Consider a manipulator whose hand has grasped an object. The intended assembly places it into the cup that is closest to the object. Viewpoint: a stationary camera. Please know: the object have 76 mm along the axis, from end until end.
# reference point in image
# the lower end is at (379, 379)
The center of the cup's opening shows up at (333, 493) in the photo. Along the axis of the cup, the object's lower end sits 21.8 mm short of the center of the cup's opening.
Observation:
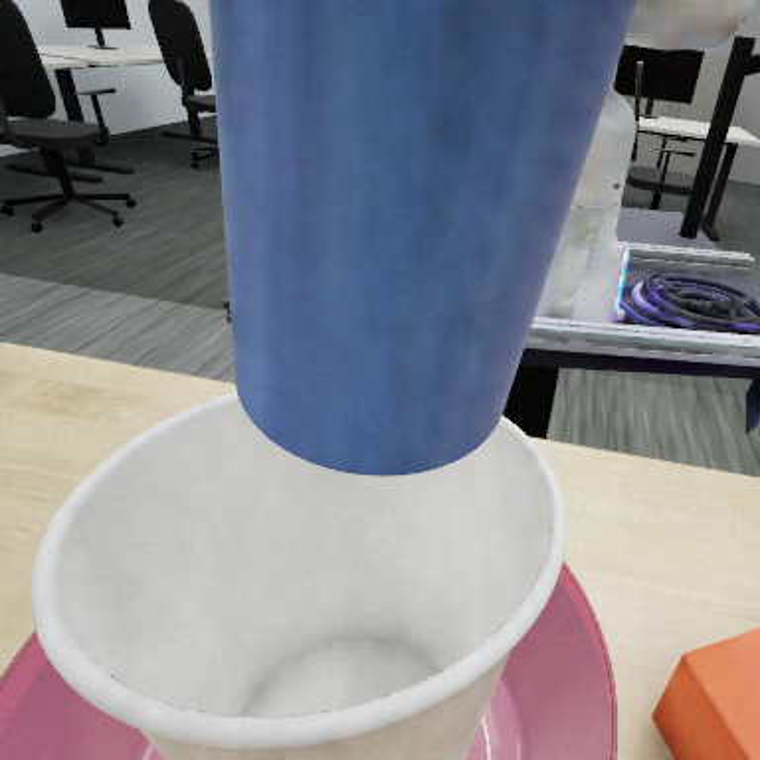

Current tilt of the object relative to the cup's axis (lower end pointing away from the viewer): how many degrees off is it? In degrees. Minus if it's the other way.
9
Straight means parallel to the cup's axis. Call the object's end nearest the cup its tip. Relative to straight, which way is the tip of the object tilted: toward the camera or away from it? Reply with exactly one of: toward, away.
away
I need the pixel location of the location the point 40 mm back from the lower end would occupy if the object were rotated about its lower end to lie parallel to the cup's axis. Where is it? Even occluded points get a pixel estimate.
(380, 92)
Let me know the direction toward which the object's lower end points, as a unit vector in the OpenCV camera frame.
[-0.26, 0.75, 0.61]
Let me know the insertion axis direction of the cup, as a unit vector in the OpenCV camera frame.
[-0.12, 0.84, 0.53]
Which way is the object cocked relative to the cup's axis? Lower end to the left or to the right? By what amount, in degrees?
left, 6 degrees
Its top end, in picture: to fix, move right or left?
left
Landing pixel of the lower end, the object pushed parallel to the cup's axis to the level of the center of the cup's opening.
(378, 483)
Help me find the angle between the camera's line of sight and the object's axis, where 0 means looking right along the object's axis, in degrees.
49 degrees
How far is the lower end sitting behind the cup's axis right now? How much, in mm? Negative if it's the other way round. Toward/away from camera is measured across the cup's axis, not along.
1.7
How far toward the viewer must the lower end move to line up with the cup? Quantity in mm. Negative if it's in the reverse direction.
1.7
